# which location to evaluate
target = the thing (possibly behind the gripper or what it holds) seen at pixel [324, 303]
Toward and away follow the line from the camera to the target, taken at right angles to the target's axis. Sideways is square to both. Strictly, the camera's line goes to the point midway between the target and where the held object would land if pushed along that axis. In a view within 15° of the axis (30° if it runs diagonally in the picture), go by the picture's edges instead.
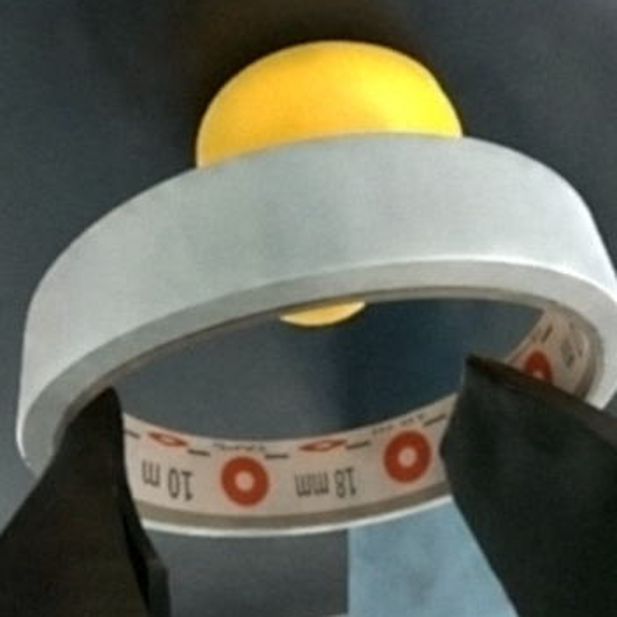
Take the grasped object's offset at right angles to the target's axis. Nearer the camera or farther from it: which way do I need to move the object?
Nearer the camera.
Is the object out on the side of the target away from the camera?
Yes
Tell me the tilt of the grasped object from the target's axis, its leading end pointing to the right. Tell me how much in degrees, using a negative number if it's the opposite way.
3
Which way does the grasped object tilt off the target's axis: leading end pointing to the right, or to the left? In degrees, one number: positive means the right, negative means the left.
3
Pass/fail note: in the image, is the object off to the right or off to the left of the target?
Off to the left
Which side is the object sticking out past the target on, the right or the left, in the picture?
left
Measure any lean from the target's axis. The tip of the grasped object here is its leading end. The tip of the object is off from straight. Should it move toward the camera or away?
away
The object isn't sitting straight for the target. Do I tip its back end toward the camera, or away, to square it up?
Toward
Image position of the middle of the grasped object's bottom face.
(318, 337)
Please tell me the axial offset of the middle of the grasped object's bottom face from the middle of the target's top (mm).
4.3 mm
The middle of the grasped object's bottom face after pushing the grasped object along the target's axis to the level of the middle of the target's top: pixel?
(313, 315)
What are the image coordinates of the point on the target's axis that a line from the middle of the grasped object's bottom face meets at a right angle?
(329, 326)
